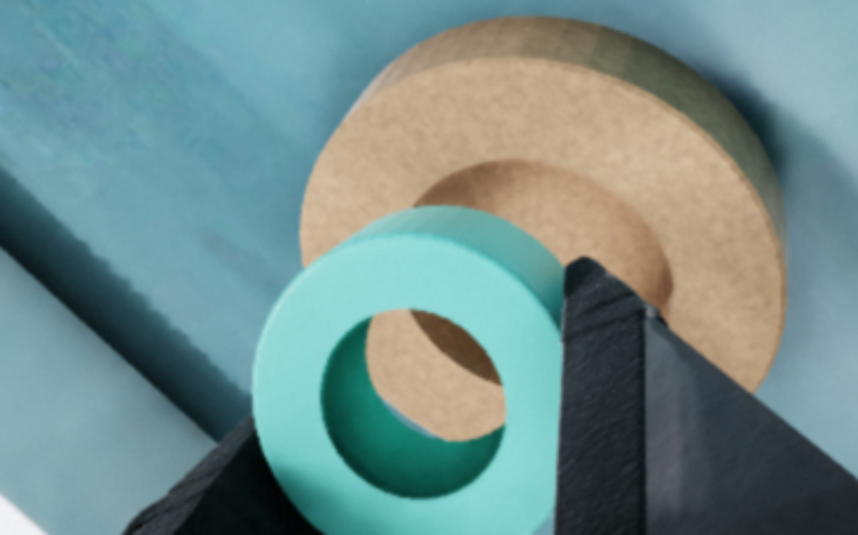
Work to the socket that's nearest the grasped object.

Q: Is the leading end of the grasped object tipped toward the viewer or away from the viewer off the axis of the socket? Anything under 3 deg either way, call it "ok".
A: away
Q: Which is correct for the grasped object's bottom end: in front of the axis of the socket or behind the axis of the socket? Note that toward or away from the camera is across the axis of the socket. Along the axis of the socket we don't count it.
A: in front
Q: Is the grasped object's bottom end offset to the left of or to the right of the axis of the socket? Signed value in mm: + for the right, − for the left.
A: -8.0
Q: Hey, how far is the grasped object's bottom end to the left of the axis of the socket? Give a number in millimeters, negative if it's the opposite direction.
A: 8.0
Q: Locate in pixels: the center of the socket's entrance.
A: (531, 282)
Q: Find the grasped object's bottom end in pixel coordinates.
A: (447, 356)
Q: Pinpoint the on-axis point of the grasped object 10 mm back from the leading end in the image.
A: (429, 380)
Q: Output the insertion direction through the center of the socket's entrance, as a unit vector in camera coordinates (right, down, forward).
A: [0.24, -0.40, 0.89]
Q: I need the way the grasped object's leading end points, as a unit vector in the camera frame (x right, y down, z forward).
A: [0.22, -0.04, 0.98]
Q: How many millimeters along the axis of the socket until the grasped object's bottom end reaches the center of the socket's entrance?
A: 30.1 mm
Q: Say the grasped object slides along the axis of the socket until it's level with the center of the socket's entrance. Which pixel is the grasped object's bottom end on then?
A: (495, 236)
